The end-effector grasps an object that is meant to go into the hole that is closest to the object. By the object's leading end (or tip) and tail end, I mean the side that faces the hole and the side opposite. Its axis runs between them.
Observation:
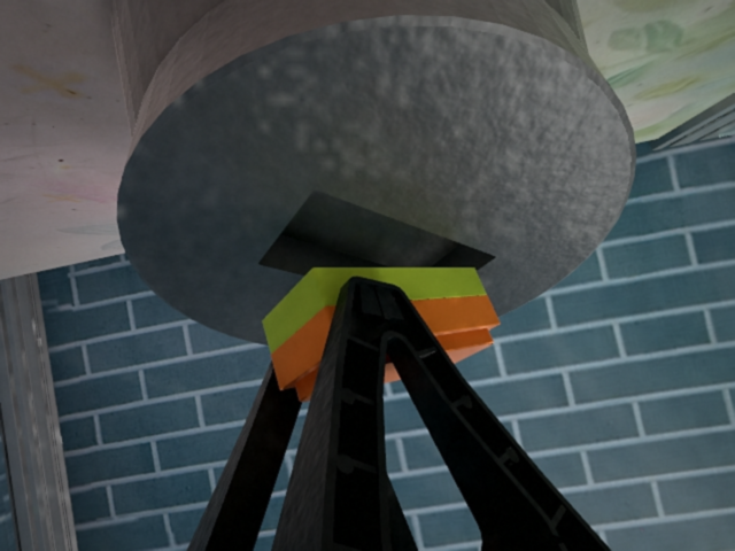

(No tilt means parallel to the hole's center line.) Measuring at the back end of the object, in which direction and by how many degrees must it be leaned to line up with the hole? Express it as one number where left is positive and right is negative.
+11°

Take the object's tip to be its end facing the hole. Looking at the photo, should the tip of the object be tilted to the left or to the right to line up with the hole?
To the right.

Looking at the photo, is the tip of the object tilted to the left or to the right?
To the left.

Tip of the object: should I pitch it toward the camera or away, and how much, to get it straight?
Away, 11°

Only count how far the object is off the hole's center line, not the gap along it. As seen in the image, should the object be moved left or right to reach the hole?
Right

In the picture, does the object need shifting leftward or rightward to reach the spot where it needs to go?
It needs shifting rightward.
